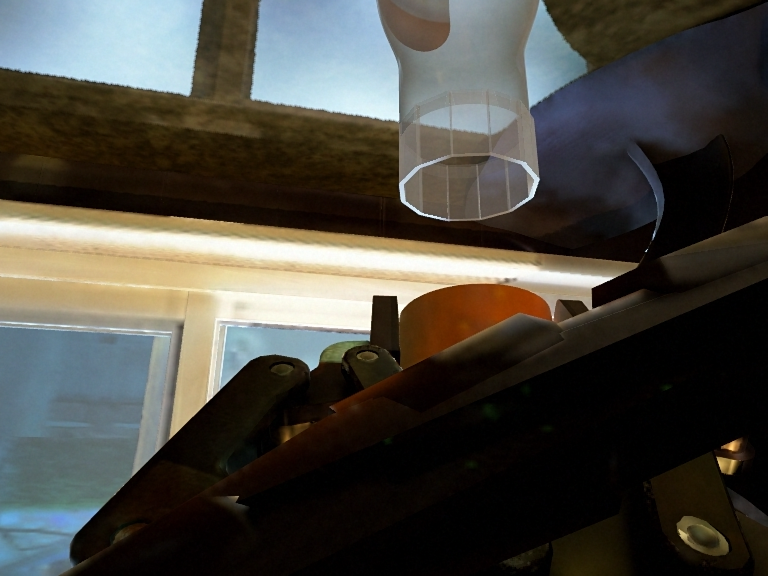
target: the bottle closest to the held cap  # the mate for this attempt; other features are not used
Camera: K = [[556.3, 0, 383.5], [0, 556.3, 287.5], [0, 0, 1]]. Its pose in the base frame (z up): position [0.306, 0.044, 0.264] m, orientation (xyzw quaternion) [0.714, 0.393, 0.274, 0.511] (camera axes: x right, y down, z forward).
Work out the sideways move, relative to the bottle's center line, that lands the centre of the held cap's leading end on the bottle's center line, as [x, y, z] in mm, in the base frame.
[-15.4, 6.5, 0.0]
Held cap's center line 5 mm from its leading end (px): (474, 333)
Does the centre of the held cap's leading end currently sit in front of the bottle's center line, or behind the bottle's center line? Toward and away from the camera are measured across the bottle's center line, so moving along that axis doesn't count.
Behind
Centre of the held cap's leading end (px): (473, 317)
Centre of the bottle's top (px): (467, 190)
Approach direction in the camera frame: [0.01, -0.94, 0.33]
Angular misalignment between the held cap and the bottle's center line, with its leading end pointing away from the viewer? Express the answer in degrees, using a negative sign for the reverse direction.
8
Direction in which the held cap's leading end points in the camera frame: [0.02, -0.89, 0.46]
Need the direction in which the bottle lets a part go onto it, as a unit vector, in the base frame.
[0.00, 0.00, -1.00]
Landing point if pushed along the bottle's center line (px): (469, 216)
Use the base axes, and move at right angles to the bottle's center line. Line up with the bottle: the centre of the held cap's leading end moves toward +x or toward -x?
-x
